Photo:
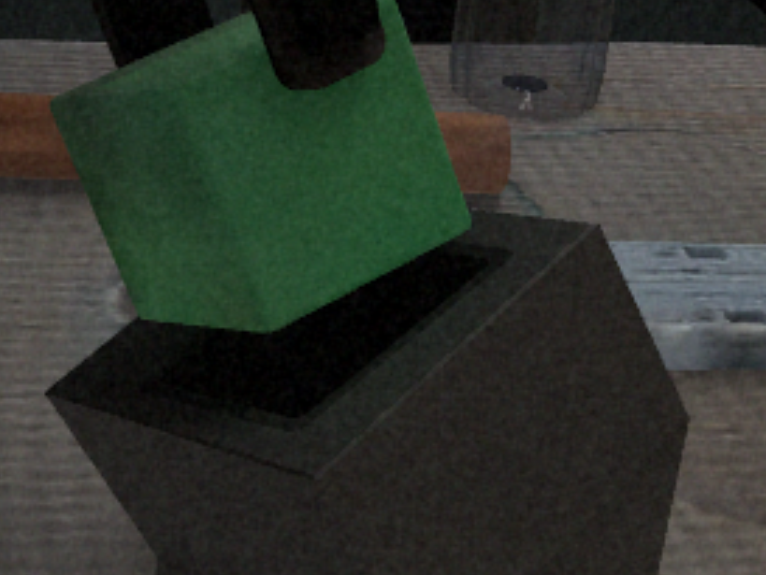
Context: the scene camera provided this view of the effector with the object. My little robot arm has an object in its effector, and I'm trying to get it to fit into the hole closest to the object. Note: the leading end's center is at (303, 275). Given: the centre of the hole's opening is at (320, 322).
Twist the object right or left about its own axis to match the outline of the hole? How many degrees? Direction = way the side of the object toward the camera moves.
Left, 1 degree
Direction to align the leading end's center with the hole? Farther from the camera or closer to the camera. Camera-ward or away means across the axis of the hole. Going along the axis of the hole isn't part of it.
Closer
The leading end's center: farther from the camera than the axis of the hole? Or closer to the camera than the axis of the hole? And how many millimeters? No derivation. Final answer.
Farther, 9.6 mm
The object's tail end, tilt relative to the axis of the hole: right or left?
Right
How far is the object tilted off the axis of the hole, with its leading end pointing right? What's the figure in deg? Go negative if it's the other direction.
-9
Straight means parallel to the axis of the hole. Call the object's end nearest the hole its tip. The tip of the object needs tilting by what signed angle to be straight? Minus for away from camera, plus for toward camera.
-8°
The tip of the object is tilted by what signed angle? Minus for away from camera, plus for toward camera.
+8°
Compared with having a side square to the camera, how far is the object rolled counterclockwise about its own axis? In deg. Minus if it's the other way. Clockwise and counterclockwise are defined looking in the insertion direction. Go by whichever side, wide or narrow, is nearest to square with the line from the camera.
29
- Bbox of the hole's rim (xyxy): [155, 235, 492, 425]
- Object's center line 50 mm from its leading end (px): (216, 47)
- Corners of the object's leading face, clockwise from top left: (136, 321), (326, 221), (477, 227), (276, 339)
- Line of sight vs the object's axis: 75 degrees
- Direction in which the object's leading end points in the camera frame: [0.30, 0.88, 0.37]
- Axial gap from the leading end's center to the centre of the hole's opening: 6.9 mm
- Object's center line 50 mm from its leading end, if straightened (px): (186, 69)
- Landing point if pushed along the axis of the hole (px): (318, 301)
